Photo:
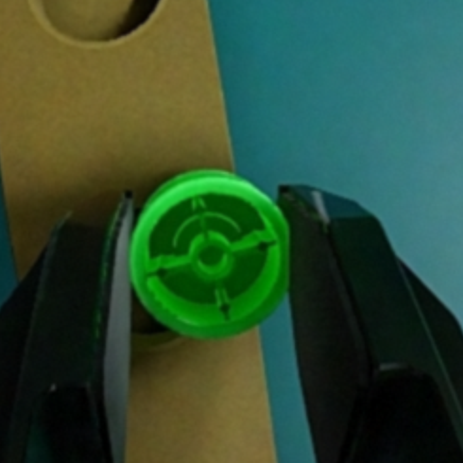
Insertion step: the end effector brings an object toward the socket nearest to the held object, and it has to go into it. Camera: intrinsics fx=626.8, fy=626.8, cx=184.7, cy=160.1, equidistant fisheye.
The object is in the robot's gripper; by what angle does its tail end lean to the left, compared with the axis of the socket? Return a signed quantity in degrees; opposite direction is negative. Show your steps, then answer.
Leading end at [207, 241]
10 mm back along its center line: [210, 253]
If it were straight, that would be at [209, 248]
The difference has a component of 1.2 px to the right
At about 6.0 px/mm, that's 1.2 / 6.0 = 0.2 mm
Its tail end leans asin(0.2 / 10) = 1° that way, so its leading end points to the left
Answer: -1

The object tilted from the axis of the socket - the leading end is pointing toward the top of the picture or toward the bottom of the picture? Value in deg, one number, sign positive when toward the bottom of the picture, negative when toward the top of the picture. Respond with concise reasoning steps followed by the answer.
Leading end at [207, 241]
10 mm back along its center line: [210, 253]
If it were straight, that would be at [209, 248]
The difference has a component of 4.9 px toward the bottom of the picture
At about 5.94 px/mm, that's 4.9 / 5.94 = 0.8 mm
Its tail end leans asin(0.8 / 10) = 5° that way, so its leading end points toward the top of the picture
Answer: -5

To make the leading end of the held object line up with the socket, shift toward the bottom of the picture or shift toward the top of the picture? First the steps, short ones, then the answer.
Leading end at [207, 241], socket at [142, 278]
Gap along the axis ≈ 5.6 mm
Pushed straight in, it lands at [206, 238]
Its miss has a component of 40.3 px toward the top of the picture
Scale that way ≈ 5.15 px/mm
Offset = 40.3 / 5.15 = 7.8 mm
Answer: down

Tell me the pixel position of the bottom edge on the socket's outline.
[143, 346]

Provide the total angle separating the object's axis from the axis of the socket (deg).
5°
